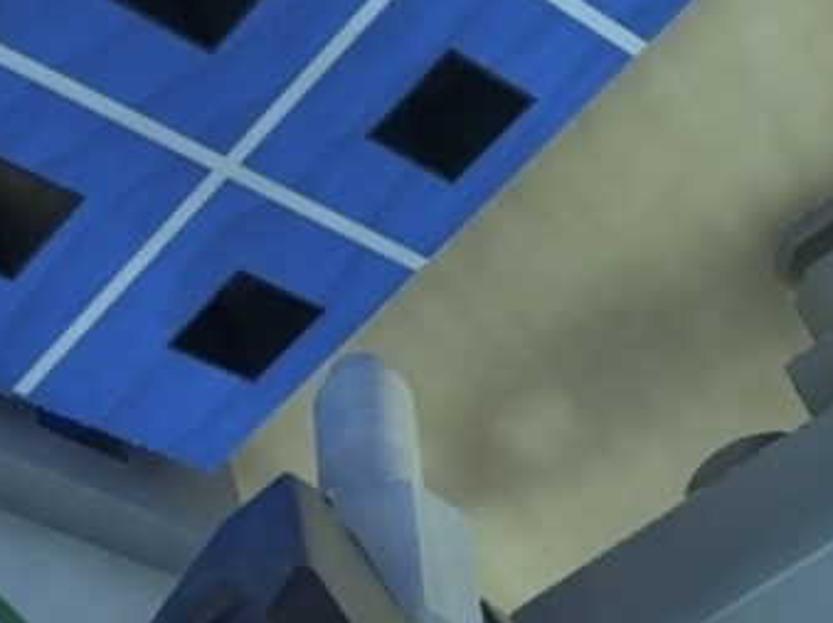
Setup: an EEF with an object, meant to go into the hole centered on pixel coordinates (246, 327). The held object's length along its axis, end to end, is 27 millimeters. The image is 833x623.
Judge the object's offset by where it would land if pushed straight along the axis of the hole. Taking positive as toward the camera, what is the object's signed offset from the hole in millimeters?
+8 mm
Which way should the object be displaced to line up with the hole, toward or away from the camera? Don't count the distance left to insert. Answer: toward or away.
away
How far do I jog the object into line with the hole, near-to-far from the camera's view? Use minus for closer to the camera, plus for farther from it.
+8 mm
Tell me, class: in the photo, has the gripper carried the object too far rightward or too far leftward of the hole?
It has carried it too far rightward.
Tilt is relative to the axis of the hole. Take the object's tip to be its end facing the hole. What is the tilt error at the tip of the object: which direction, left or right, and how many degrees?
Right, 10°
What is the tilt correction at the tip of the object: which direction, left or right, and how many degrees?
Left, 10°
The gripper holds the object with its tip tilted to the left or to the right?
The tip is tilted to the right.
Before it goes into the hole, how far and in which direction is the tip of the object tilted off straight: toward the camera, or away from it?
9° away from the camera
